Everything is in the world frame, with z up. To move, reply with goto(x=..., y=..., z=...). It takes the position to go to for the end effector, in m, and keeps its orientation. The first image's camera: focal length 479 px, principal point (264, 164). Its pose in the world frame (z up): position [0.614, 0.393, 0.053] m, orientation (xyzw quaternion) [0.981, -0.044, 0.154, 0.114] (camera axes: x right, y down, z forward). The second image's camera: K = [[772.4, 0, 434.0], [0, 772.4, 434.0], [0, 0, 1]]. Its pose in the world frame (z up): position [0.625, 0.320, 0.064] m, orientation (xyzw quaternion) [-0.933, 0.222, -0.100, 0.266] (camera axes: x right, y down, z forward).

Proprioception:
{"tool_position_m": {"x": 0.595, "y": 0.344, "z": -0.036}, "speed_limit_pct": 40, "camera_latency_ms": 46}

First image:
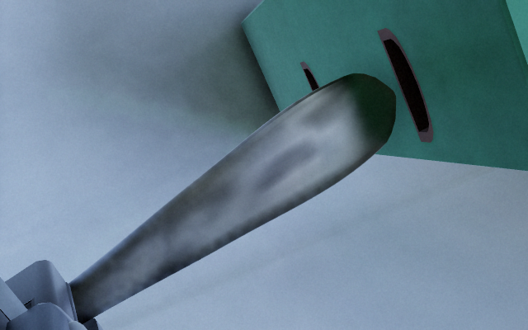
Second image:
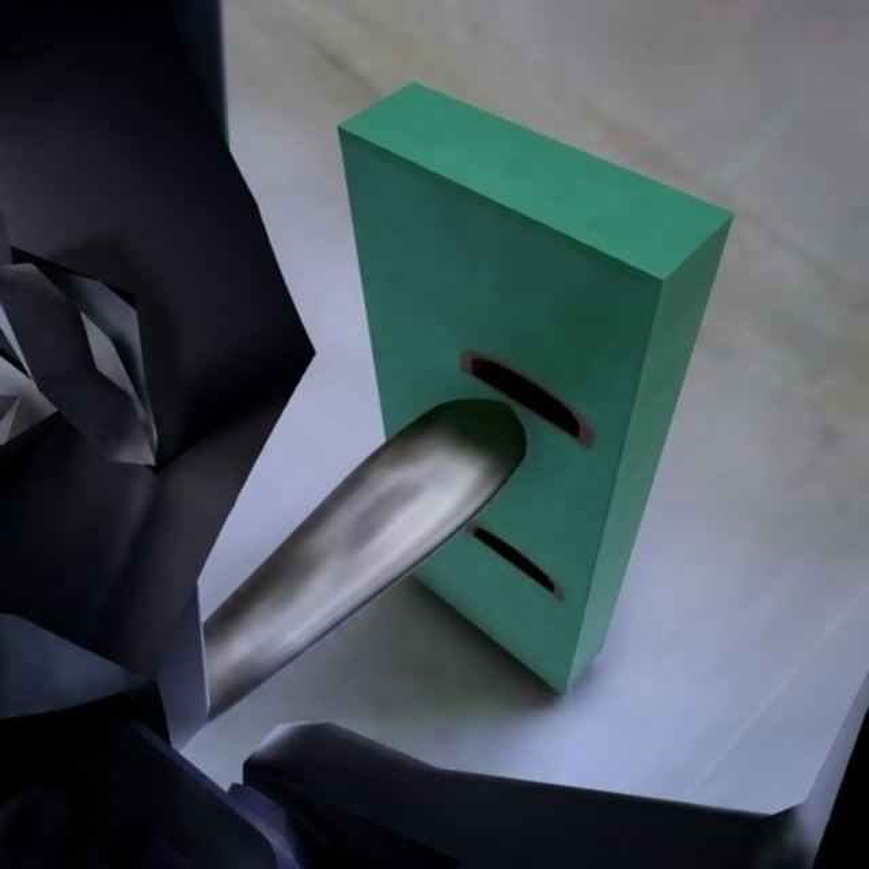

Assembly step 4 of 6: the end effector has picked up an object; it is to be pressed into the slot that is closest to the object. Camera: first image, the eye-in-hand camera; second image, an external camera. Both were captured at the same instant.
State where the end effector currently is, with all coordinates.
{"x": 0.595, "y": 0.344, "z": -0.036}
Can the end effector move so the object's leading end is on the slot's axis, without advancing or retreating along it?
goto(x=0.595, y=0.344, z=-0.036)
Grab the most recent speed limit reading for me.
40%
